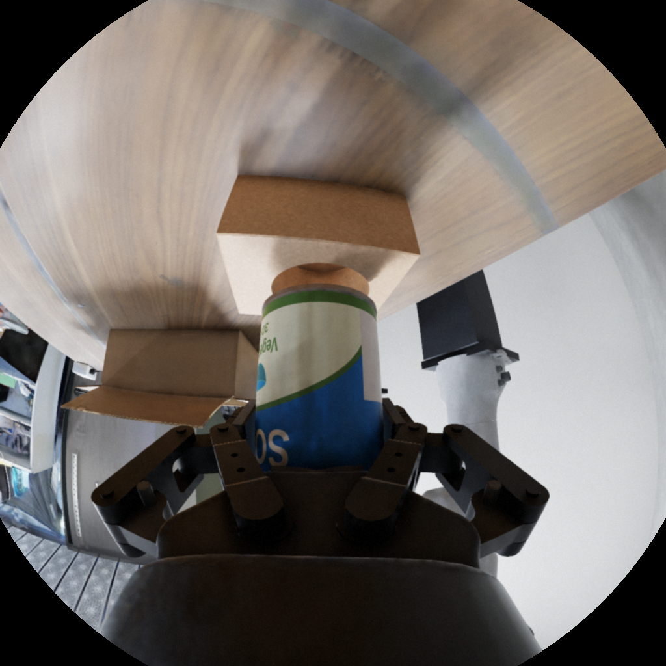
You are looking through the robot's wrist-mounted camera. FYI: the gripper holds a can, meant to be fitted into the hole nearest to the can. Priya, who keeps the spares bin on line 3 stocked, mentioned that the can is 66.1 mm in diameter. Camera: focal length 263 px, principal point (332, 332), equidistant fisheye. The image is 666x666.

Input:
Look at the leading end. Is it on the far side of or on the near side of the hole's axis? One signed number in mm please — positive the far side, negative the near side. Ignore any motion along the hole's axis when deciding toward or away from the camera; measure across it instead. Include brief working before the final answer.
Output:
Leading end at (319, 313), hole at (320, 292)
Gap along the axis ≈ 25.0 mm
Pushed straight in, it lands at (320, 277)
Its miss has a component of 14.5 px to the near side
Scale that way ≈ 0.8 px/mm
Offset = 14.5 / 0.8 = 18.1 mm
Answer: -18.1
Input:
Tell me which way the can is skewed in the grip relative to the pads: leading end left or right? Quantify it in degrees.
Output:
0°
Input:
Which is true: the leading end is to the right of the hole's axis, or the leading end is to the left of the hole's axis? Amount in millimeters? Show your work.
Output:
Leading end at (319, 313), hole at (320, 292)
Gap along the axis ≈ 25.0 mm
Pushed straight in, it lands at (320, 277)
Its miss has a component of 0.6 px left
Scale that way ≈ 1.53 px/mm
Offset = 0.6 / 1.53 = 0.4 mm
Answer: 0.4 mm left
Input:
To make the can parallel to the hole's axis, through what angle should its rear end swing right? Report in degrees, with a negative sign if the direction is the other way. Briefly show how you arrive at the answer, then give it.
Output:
Leading end at (319, 313)
50 mm back along its center line: (319, 400)
If it were straight, that would be at (318, 400)
The difference has a component of 1.0 px right
At about 1.92 px/mm, that's 1.0 / 1.92 = 0.5 mm
Its rear end leans asin(0.5 / 50) = 1° that way, so its leading end points left
Answer: -1
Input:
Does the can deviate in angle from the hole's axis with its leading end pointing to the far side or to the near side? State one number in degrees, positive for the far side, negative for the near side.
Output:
+1
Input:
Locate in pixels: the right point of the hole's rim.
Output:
(368, 293)
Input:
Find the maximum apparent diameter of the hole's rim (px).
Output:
98
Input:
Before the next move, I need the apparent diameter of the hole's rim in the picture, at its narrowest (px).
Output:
50
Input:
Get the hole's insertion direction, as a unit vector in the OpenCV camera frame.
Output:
[0.00, -0.93, 0.36]
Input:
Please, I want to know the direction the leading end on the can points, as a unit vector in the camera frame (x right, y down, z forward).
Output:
[-0.01, -0.93, 0.37]
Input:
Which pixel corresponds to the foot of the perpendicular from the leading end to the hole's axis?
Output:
(319, 325)
